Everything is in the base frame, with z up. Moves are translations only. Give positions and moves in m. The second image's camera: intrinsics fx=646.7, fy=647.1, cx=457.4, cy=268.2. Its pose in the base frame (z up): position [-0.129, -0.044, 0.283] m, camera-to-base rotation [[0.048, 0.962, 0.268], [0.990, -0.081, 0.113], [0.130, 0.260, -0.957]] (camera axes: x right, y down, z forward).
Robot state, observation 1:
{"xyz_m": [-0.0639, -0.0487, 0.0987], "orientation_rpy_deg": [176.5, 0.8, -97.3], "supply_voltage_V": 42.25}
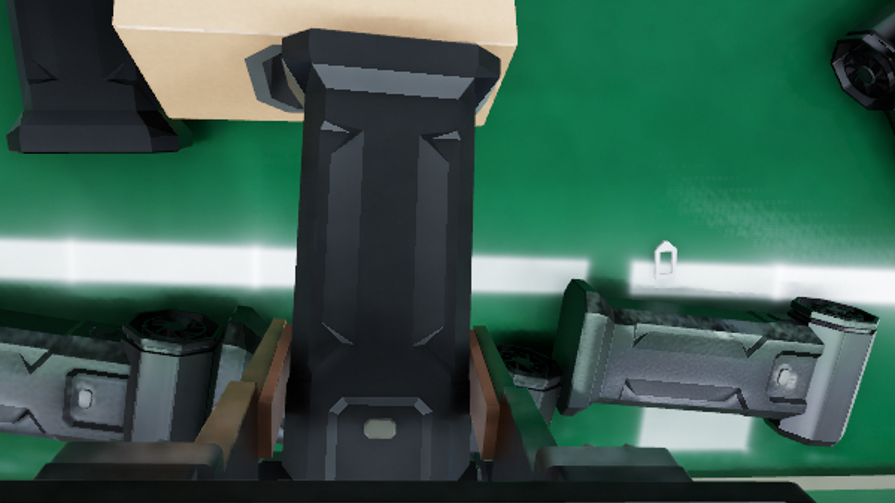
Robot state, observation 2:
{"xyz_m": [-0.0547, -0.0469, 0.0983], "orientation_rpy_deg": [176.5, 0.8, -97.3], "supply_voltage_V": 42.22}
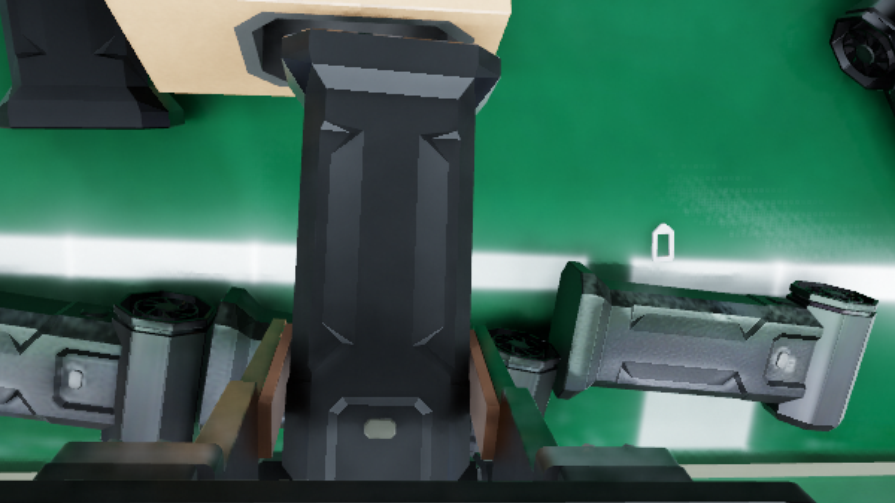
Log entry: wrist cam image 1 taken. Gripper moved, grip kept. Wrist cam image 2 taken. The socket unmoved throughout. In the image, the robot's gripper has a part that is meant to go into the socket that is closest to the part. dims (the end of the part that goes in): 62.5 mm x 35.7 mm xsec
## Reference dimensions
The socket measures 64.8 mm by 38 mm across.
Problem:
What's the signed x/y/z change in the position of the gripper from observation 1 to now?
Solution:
[0.0092, 0.0018, -0.0004]

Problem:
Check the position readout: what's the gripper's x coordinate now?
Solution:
-0.0547
